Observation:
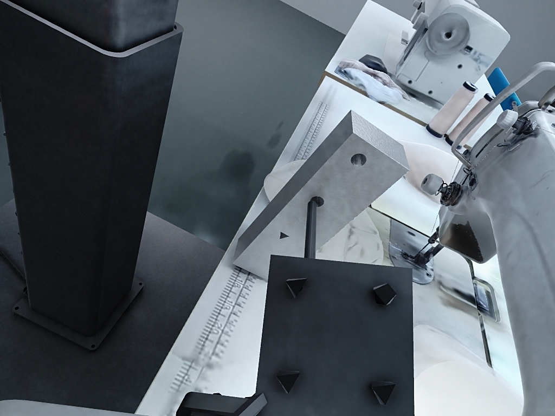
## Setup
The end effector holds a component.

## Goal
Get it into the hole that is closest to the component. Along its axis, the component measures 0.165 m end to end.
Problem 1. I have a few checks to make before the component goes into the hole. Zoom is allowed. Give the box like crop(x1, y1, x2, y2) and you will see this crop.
crop(270, 150, 370, 250)
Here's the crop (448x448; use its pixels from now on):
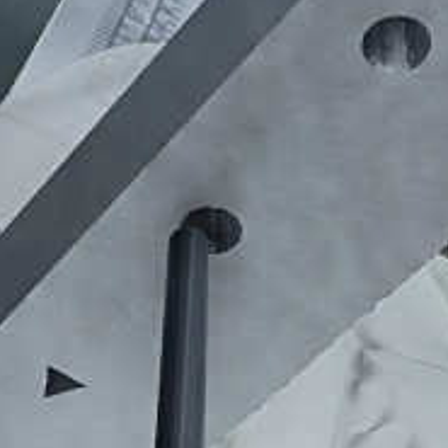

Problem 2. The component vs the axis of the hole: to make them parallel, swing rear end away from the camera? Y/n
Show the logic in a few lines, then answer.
If it were straight, the component would be seen about 41° from end-on
It's seen about 29° from end-on
Its rear end leans 41 - 29 = 12° towards the camera, so its leading end points away from the camera
Answer: yes

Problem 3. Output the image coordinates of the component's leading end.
(188, 244)

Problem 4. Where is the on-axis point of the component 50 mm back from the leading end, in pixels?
(181, 414)

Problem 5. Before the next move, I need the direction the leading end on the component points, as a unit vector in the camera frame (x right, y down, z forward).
[0.10, -0.50, 0.86]

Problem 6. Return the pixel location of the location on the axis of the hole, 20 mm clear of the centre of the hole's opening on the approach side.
(207, 309)

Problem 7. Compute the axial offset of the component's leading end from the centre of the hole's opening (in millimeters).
3.4 mm

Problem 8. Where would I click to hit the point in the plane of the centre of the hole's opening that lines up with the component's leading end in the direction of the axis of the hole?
(189, 231)
